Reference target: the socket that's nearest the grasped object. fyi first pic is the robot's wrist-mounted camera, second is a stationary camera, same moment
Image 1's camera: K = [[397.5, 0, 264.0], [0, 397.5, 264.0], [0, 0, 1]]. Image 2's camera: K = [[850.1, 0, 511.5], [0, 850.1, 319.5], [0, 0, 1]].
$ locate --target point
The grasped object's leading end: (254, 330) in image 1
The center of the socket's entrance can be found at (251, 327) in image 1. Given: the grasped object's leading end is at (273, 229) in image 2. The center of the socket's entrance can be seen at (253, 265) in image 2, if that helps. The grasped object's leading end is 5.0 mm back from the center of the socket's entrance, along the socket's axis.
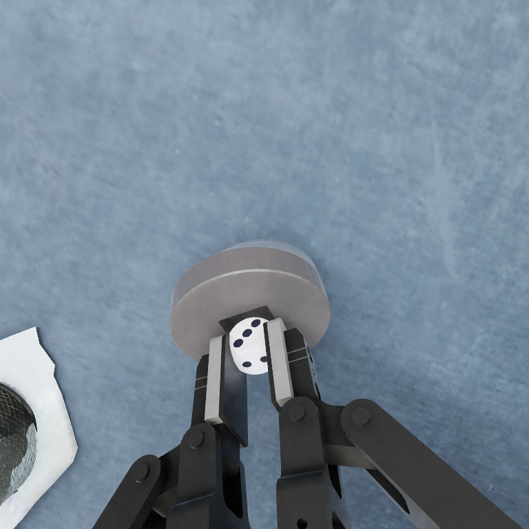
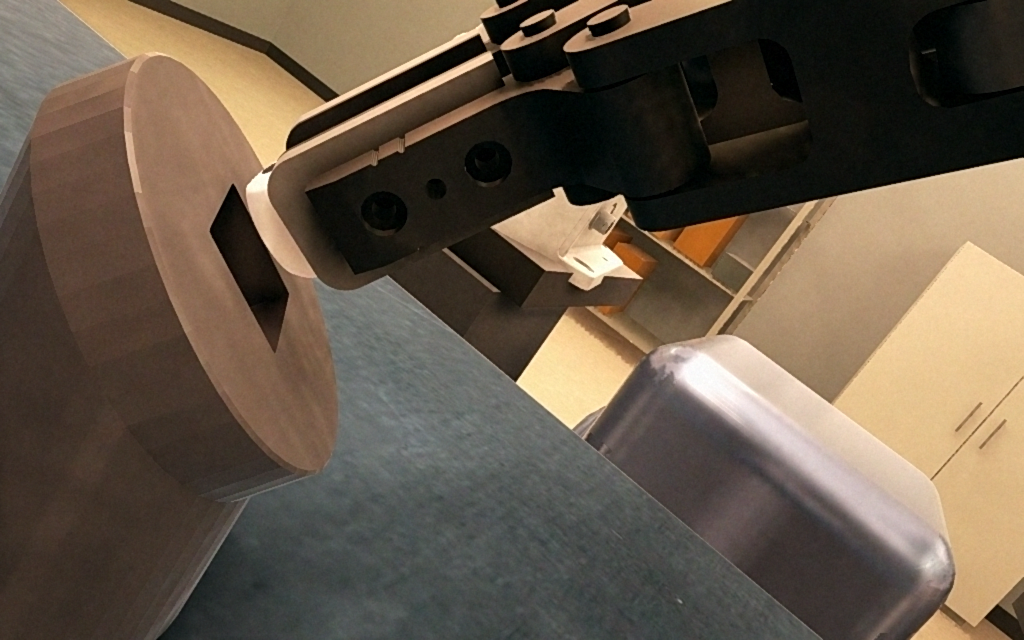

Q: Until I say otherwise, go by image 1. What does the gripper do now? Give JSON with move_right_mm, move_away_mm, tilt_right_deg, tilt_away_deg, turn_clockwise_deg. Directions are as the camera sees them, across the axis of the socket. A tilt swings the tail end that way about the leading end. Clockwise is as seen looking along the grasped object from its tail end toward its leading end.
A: {"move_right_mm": -1.0, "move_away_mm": 4.4, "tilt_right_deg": 3, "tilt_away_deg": 6, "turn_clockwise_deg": 0}
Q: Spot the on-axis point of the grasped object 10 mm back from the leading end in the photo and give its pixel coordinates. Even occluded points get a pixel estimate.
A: (255, 348)
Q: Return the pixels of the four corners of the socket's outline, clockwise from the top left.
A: (217, 321), (266, 304), (283, 333), (238, 348)
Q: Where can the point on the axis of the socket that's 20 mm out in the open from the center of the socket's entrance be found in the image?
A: (256, 367)
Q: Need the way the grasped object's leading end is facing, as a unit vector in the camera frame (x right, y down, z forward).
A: [-0.05, -0.61, 0.79]
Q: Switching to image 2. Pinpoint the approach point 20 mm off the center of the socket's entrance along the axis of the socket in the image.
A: (368, 225)
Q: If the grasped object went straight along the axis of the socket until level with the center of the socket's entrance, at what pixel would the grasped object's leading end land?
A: (244, 239)
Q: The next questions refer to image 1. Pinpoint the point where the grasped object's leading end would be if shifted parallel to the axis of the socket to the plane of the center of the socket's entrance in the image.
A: (253, 321)
